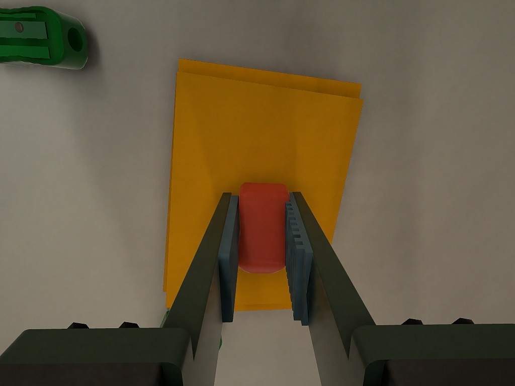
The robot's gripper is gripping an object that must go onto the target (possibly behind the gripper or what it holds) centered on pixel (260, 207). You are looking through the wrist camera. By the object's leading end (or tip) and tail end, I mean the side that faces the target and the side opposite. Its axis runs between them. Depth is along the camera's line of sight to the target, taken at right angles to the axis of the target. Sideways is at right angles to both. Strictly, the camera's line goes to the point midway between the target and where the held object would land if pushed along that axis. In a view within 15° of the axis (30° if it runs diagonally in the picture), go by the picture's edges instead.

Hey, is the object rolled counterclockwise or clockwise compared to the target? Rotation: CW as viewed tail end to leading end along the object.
counterclockwise
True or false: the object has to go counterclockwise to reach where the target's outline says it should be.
False.
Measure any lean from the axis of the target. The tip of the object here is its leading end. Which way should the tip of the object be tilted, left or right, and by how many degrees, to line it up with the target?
Left, 12.3 degrees
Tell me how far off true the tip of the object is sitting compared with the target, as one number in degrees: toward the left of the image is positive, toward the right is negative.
-12.3°
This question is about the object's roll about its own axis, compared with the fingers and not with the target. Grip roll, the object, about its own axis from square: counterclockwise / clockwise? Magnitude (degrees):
clockwise, 3.4°
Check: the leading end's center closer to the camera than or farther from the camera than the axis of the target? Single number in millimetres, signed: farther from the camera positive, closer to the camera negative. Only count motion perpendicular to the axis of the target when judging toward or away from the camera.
3.2
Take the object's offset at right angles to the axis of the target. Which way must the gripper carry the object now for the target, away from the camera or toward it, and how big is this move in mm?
Toward the camera, 3.2 mm.
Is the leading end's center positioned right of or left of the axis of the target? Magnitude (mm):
left, 2.5 mm
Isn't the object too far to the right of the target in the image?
No
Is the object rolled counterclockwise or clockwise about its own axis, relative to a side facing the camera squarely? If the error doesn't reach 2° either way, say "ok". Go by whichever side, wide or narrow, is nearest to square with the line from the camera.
clockwise
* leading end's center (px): (261, 220)
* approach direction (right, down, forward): [-0.22, -0.31, 0.93]
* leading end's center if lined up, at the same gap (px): (263, 211)
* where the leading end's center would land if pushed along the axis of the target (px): (259, 216)
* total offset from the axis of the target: 4.1 mm
